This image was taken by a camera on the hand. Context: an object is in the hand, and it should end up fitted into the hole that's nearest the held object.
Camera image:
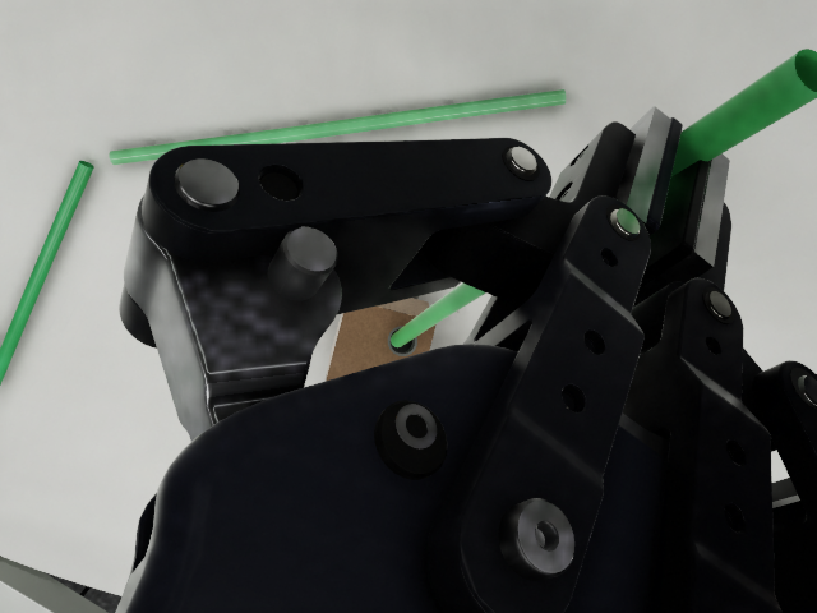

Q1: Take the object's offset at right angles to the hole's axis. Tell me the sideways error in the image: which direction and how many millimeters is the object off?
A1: Left, 2.9 mm

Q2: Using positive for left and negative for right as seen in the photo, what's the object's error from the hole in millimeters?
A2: +2.9 mm

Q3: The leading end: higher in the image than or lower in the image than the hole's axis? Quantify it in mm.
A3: 0.7 mm higher

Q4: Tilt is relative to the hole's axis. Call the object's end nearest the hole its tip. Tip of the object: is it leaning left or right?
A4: Left.

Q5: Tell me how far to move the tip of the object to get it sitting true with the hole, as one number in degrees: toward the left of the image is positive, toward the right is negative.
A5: -10°

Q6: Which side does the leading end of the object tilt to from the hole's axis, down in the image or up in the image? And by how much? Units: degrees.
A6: 12° down

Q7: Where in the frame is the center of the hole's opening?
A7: (402, 341)

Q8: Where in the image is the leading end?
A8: (397, 340)

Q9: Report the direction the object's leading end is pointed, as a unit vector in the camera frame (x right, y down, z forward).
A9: [-0.28, 0.22, 0.93]

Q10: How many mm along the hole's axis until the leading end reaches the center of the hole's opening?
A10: Unclear when looking along the axis: roughly 0 to 18 mm. A side view would settle it.

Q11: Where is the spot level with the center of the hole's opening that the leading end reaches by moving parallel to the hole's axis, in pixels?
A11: (397, 340)

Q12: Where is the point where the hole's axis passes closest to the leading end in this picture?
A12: (403, 341)
